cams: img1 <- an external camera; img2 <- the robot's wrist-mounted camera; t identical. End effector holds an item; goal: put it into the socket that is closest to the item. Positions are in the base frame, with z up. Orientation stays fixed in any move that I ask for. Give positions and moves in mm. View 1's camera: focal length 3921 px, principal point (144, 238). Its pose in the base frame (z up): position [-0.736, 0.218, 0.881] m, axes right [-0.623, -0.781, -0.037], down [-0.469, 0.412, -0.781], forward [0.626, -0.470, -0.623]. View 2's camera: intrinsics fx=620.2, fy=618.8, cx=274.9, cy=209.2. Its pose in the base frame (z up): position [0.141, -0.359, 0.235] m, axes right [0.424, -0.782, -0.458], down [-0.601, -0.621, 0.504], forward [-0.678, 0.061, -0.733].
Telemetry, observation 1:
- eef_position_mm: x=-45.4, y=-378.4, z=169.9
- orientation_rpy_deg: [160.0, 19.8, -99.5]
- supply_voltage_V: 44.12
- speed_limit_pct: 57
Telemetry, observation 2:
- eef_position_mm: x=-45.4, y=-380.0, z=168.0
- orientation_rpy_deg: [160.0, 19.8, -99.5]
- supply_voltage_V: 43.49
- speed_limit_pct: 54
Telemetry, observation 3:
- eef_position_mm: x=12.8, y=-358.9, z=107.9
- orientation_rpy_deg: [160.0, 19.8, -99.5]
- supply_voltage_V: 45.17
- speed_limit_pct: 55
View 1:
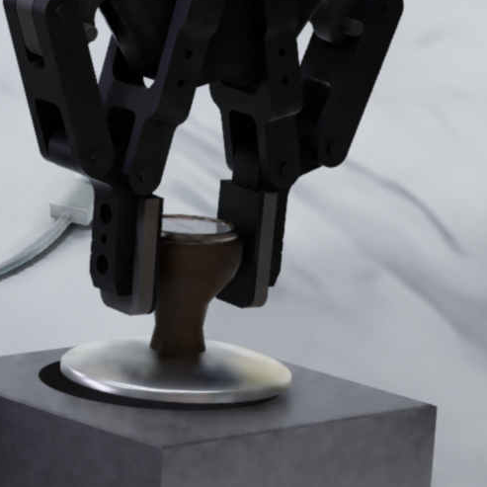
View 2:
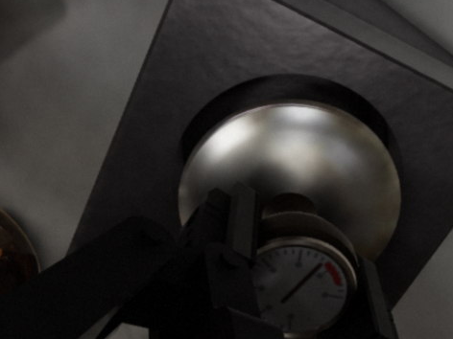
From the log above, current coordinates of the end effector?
x=12.8, y=-358.9, z=107.9

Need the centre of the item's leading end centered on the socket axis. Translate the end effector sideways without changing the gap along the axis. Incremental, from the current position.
x=4.0, y=2.9, z=-0.2

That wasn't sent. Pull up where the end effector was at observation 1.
x=-45.4, y=-378.4, z=169.9
